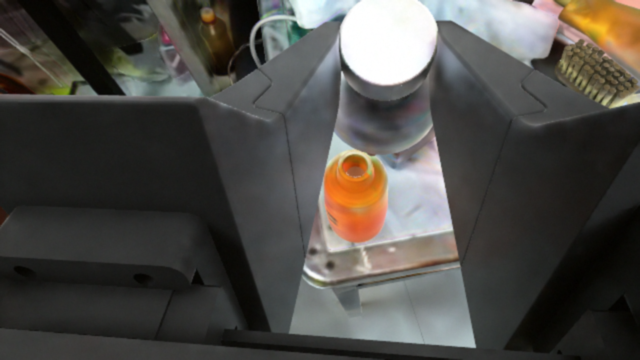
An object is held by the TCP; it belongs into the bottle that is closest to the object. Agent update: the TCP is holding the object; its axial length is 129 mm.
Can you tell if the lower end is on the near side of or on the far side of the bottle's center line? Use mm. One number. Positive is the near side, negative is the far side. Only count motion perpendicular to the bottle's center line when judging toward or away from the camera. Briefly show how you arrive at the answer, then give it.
Lower end at [371, 150], bottle at [355, 165]
Gap along the axis ≈ 25.3 mm
Pushed straight in, it lands at [370, 169]
Its miss has a component of 3.7 px to the near side
Scale that way ≈ 1.54 px/mm
Offset = 3.7 / 1.54 = 2.4 mm
=> +2.4

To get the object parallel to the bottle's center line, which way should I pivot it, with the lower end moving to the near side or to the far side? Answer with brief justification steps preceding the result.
If it were straight, the object would be seen about 26° from end-on
It's seen about 12° from end-on
Its tail end leans 26 - 12 = 14° to the near side, so its lower end points to the far side
=> Near side

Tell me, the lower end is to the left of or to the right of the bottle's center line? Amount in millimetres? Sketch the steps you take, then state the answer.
Lower end at [371, 150], bottle at [355, 165]
Gap along the axis ≈ 25.3 mm
Pushed straight in, it lands at [370, 169]
Its miss has a component of 15.5 px right
Scale that way ≈ 1.7 px/mm
Offset = 15.5 / 1.7 = 9.1 mm
=> 9.1 mm right

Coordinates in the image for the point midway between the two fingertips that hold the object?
[379, 43]

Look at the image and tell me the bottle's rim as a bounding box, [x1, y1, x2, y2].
[343, 154, 367, 176]

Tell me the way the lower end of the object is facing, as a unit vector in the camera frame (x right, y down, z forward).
[0.11, 0.13, 0.99]

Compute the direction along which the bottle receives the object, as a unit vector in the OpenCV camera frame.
[0.09, 0.38, 0.92]

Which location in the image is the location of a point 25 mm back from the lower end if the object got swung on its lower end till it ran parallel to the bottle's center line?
[373, 127]

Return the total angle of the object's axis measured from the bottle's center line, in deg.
15
